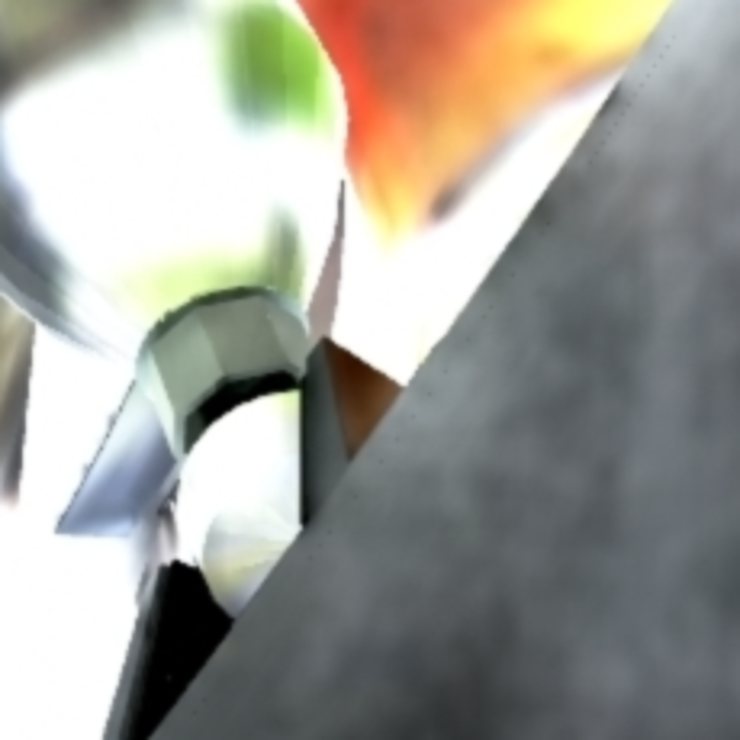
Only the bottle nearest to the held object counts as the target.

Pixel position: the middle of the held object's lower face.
(282, 479)
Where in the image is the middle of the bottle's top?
(253, 421)
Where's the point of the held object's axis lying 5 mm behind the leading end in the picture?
(291, 499)
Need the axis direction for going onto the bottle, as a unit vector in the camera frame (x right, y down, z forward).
[-0.36, -0.56, 0.75]
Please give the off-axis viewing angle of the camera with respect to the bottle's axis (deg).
54
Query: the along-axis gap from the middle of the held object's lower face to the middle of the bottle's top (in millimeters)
11
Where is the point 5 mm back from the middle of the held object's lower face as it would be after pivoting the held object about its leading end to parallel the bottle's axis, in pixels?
(294, 508)
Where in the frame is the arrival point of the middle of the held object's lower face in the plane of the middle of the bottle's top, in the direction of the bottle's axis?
(255, 419)
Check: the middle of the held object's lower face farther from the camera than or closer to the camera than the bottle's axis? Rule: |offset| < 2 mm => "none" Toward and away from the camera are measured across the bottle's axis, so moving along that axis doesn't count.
none
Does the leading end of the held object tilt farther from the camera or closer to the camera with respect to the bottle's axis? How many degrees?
22° farther
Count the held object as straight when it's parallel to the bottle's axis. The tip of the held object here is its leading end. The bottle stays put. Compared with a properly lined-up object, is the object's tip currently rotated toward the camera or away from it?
The tip is rotated 22° away from the camera.
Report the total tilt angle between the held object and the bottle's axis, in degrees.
22
